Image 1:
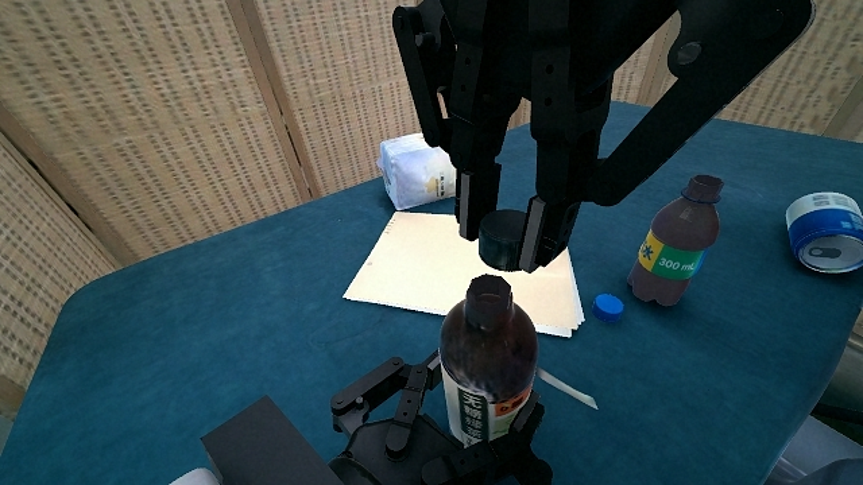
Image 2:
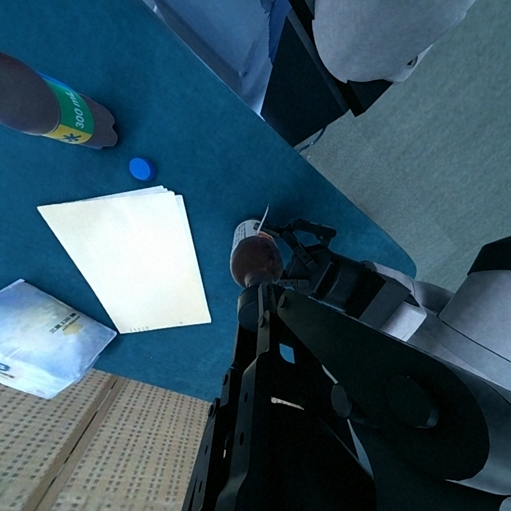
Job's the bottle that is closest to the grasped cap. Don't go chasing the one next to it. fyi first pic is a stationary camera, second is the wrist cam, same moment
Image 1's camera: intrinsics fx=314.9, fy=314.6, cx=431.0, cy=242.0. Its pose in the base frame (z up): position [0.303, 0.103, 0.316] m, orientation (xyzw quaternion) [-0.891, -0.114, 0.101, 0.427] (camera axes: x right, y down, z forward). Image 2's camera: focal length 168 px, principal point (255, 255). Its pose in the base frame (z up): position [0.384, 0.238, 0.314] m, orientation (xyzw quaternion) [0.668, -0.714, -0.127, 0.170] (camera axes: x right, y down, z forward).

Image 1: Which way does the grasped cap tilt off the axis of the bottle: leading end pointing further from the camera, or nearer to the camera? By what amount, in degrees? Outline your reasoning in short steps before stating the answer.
Leading end at (506, 253)
10 mm back along its center line: (508, 237)
If it were straight, that would be at (508, 238)
The difference has a component of 0.1 px further from the camera
At about 1.19 px/mm, that's 0.1 / 1.19 = 0.1 mm
Its tail end leans asin(0.1 / 10) = 1° that way, so its leading end points nearer to the camera
So: 1 deg nearer
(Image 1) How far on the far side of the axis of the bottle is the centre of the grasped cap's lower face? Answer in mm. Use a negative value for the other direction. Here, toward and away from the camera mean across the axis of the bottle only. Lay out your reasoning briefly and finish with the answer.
Image 1: leading end at (506, 253), bottle at (489, 288)
Image 2: leading end at (256, 300), bottle at (261, 290)
Let g be the gap along the axis, d the offset away from image 1's camera, and s the offset to the right in image 1
s ≈ 7.9 mm
In image 1 it looks 19.2 mm out along the axis: 0.69 g + 0.72 d - 0.02 s = 19.2
In image 2 it looks -4.9 mm across the axis (right is positive): -1.0 d + 0.02 s = -4.9
Solving: g = 22.8 mm, d = 5.1 mm
So: +5.1
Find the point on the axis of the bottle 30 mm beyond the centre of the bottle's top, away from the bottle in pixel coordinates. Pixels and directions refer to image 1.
(491, 247)
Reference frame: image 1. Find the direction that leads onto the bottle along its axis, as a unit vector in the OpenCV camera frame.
[0.08, 0.78, 0.61]
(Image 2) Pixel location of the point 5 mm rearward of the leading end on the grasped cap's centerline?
(257, 304)
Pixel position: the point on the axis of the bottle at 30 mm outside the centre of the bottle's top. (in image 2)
(265, 313)
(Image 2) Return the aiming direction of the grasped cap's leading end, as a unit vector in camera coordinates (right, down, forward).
[-0.06, -0.39, 0.92]
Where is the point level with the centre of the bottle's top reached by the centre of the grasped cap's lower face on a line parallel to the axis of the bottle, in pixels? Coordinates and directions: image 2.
(254, 284)
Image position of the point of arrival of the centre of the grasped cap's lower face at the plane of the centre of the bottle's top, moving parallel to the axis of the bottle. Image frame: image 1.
(504, 283)
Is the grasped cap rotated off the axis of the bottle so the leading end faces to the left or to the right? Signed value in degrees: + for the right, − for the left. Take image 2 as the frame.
+1
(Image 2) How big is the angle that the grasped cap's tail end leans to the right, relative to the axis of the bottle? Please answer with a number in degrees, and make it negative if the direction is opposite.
-1
